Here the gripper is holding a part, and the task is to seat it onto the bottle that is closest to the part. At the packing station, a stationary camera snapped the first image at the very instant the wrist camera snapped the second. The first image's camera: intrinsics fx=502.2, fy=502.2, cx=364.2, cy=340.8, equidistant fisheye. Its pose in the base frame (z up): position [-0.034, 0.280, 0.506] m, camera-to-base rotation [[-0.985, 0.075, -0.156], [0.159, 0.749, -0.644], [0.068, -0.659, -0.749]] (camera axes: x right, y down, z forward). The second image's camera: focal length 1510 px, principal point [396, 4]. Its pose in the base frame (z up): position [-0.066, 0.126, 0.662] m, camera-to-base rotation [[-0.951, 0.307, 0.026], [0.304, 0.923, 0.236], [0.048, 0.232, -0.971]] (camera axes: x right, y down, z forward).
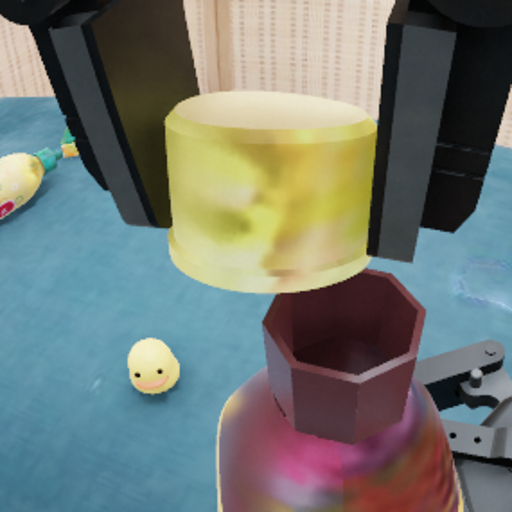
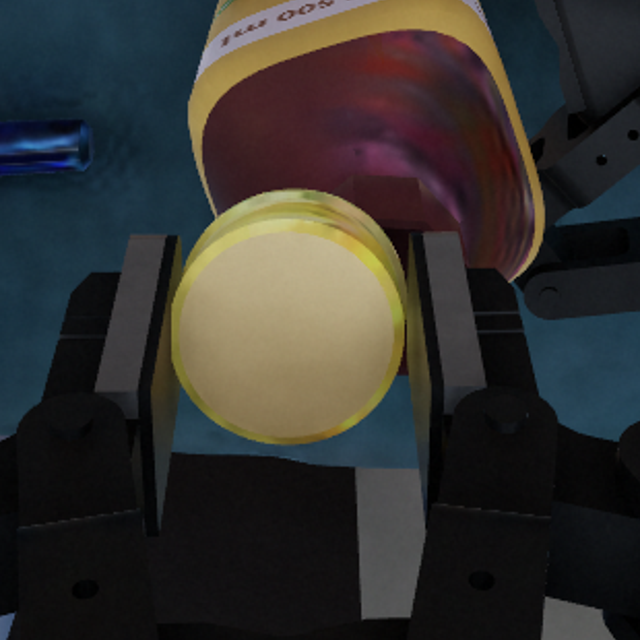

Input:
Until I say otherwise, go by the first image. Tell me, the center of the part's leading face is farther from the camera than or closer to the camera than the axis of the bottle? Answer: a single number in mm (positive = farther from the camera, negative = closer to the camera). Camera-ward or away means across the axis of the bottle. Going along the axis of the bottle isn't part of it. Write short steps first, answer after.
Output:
The first image: leading end at [270, 244], bottle at [346, 315]
The second image: leading end at [293, 298], bottle at [384, 298]
Let g be the gap along the axis, d the offset away from the first image's camera, and s the offset to the right in the first image
s ≈ -12.3 mm
In the first image it looks 10.9 mm out along the axis: 0.7 g + 0.71 d + 0.08 s = 10.9
In the second image it looks -1.3 mm out along the axis: 0.42 g - 0.9 d - 0.14 s = -1.3
Solving: g = 9.2 mm, d = 7.7 mm
Answer: +7.7
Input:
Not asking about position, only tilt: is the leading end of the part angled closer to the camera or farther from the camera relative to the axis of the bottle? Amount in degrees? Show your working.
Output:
Leading end at [270, 244]
20 mm back along its center line: [273, 124]
If it were straight, that would be at [264, 133]
The difference has a component of 11.9 px farther from the camera
At about 2.87 px/mm, that's 11.9 / 2.87 = 4.1 mm
Its back end leans asin(4.1 / 20) = 12° that way, so its leading end points closer to the camera
Answer: closer, 12 degrees
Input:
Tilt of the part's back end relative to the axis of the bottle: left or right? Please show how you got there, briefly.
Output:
Leading end at [270, 244]
20 mm back along its center line: [273, 124]
If it were straight, that would be at [264, 133]
The difference has a component of 7.1 px right
At about 6.93 px/mm, that's 7.1 / 6.93 = 1.0 mm
Its back end leans asin(1.0 / 20) = 3° that way, so its leading end points left
Answer: right
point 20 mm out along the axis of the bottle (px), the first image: [352, 216]
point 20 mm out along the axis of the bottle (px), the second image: [390, 358]
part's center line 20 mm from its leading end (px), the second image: [290, 330]
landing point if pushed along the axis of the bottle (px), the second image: [294, 273]
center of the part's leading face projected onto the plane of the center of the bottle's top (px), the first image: [273, 286]
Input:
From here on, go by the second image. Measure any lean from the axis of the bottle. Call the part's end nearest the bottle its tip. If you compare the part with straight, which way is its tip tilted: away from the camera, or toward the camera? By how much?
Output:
Away from the camera, 12 degrees
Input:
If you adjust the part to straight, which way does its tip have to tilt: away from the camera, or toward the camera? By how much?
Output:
Toward the camera, 12 degrees
